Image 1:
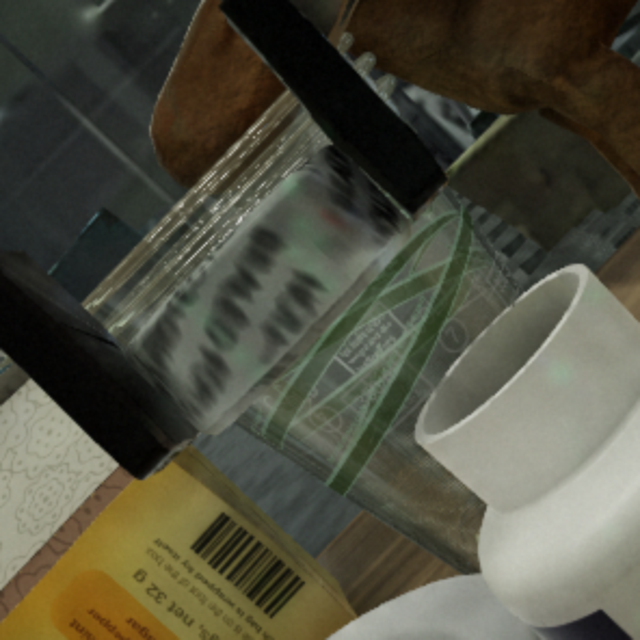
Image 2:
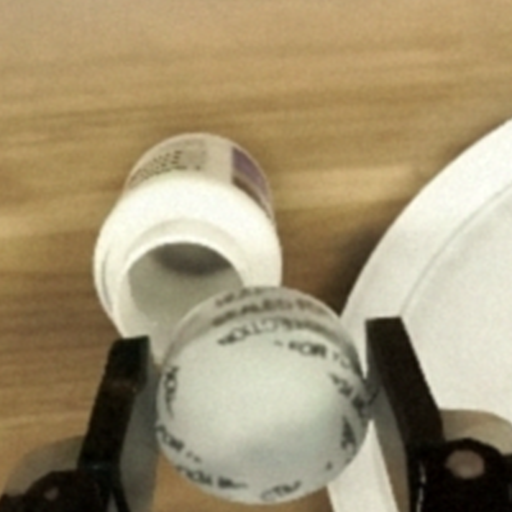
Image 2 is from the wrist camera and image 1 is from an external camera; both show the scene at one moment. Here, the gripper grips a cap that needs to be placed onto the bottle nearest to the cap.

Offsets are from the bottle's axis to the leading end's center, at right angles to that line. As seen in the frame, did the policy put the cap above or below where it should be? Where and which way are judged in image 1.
Below

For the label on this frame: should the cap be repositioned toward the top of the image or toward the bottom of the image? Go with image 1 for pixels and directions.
Top

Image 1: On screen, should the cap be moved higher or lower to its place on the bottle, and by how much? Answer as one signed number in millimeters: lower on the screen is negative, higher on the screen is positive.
+15.0 mm

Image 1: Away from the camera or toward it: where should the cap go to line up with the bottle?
Toward it

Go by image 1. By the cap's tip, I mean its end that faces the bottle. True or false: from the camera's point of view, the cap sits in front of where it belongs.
False

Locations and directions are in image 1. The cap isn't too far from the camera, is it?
Yes, it is.

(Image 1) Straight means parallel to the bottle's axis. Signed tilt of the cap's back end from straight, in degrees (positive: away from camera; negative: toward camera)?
+5°

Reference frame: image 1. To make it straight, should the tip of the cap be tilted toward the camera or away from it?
The tip should be tilted 5° away from the camera.
